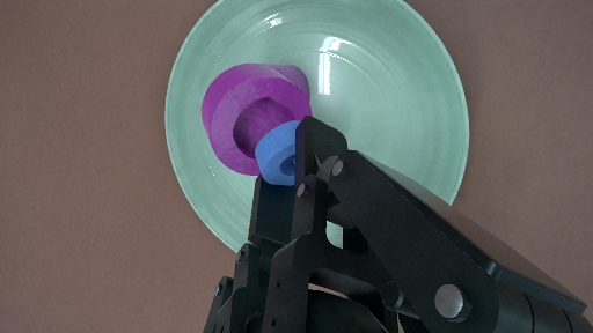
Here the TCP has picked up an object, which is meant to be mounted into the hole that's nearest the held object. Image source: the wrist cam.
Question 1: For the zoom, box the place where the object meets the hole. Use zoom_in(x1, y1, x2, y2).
zoom_in(210, 50, 360, 200)
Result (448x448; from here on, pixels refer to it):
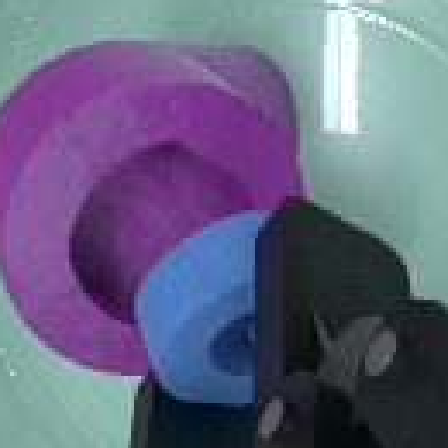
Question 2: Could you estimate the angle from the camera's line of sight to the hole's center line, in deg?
29
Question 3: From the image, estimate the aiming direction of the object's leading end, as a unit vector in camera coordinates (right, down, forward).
[-0.32, -0.78, 0.54]
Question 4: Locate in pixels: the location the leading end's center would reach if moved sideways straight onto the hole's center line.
[199, 289]
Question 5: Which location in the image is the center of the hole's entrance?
[162, 239]
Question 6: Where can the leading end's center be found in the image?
[230, 284]
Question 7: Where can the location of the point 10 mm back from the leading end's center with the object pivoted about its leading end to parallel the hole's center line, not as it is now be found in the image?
[254, 313]
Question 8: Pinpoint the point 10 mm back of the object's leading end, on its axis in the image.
[251, 334]
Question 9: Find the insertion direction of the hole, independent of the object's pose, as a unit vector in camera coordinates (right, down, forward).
[-0.37, -0.48, 0.80]
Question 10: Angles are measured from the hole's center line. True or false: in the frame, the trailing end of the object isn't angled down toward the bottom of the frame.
False
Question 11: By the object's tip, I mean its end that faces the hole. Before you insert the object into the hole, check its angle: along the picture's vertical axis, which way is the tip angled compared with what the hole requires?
Up
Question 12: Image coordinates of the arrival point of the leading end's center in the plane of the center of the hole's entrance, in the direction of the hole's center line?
[191, 236]
